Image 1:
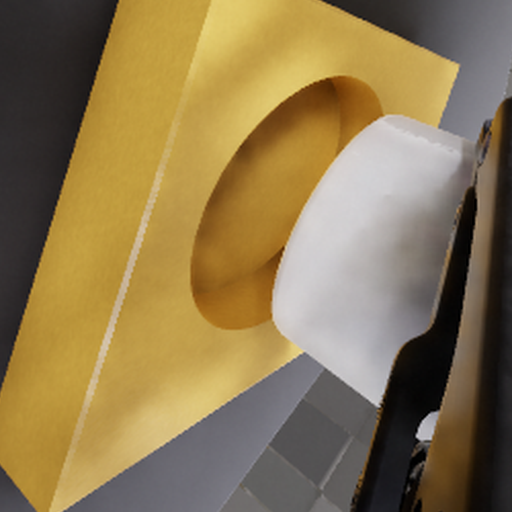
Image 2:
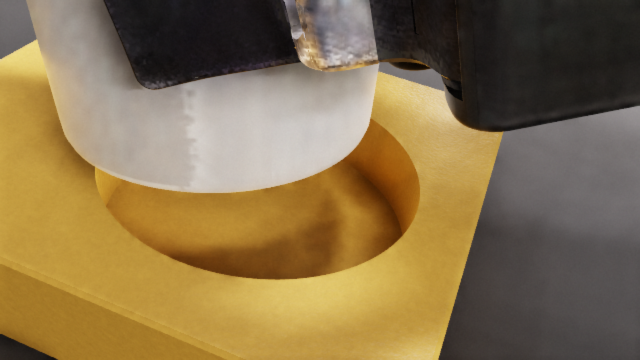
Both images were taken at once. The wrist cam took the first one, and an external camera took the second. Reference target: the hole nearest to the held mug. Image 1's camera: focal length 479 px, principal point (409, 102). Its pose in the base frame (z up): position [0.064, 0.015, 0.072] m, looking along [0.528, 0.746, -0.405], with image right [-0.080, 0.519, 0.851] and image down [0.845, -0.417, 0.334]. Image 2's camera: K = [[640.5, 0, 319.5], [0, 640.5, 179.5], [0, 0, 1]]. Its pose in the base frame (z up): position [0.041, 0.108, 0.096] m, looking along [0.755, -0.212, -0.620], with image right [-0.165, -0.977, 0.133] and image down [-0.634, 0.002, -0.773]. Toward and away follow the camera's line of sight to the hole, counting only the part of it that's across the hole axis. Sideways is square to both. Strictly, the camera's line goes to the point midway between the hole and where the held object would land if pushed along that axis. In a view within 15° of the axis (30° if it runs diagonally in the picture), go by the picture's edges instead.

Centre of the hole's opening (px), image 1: (308, 200)
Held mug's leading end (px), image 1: (347, 217)
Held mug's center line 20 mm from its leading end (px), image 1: (404, 248)
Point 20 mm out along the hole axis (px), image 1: (366, 232)
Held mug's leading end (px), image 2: (220, 115)
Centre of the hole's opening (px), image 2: (262, 163)
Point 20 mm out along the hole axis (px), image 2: (269, 90)
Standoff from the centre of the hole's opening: 0.0062 m
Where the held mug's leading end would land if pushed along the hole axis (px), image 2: (219, 136)
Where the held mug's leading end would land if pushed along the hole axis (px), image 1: (331, 208)

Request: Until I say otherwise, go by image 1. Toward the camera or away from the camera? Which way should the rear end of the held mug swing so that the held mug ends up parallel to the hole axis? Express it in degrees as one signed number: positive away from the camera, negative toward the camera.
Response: -7

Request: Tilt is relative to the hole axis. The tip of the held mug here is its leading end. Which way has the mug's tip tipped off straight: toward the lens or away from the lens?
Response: Toward the lens, by 7°.

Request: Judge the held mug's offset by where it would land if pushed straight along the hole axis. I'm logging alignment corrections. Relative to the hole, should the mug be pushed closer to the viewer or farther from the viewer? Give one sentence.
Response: It should be pushed closer to the viewer.

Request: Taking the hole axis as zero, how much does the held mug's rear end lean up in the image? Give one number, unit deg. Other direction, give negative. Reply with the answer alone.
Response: 0
